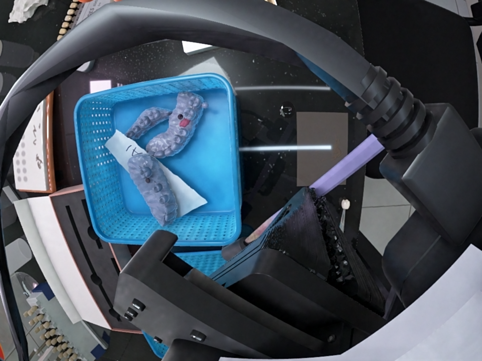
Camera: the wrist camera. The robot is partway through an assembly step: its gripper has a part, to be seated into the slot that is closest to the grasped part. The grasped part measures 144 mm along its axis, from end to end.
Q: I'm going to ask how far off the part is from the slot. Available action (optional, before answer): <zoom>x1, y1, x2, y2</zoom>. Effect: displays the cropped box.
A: <zoom>210, 190, 310, 290</zoom>
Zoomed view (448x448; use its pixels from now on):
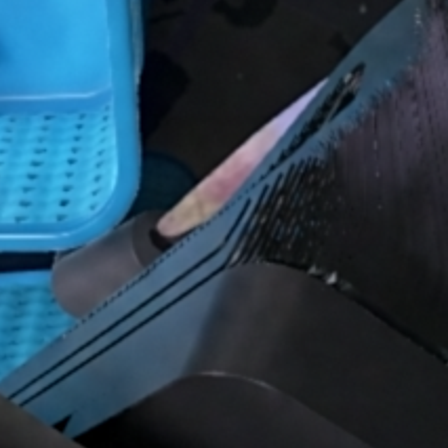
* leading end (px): [162, 232]
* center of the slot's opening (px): [163, 245]
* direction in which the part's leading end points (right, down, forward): [-0.44, 0.51, 0.74]
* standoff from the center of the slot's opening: 0.5 mm
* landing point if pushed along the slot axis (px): [160, 233]
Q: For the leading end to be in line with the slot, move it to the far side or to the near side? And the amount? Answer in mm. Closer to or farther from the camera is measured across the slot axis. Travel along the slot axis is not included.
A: 0.8 mm to the near side
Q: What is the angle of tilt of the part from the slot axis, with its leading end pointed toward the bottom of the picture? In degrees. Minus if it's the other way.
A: +3
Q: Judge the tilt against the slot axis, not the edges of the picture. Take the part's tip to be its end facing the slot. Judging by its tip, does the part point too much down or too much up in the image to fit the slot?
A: down
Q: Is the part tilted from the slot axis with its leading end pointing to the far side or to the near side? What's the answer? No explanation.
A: far side
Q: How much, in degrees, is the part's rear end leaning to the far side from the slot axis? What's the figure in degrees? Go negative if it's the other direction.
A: -7
